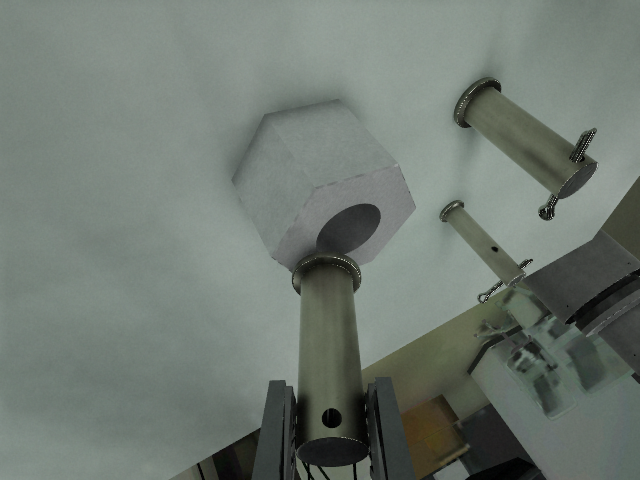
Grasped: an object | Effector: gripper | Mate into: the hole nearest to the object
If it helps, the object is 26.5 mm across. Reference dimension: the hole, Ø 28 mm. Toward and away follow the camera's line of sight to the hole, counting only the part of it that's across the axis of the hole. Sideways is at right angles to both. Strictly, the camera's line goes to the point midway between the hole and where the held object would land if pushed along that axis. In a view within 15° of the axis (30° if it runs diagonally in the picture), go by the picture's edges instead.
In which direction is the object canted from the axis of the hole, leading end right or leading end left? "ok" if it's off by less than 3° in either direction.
right

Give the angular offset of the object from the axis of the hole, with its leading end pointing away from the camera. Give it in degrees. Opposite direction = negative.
20

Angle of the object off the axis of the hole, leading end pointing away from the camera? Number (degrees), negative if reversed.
20

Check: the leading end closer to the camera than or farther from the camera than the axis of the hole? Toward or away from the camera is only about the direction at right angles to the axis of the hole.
farther

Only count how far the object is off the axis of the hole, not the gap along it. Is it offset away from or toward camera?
Away

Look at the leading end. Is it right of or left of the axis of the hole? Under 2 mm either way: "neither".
left

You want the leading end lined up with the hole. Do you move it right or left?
right

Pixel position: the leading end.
(326, 275)

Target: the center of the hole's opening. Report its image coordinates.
(349, 231)

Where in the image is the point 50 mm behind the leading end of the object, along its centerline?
(330, 399)

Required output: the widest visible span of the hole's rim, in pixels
73 px

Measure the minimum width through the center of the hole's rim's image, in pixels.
40 px

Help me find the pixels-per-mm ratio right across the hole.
2.6

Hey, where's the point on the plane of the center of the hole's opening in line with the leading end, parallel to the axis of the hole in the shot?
(318, 261)

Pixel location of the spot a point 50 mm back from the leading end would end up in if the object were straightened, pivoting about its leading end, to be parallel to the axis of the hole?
(397, 394)
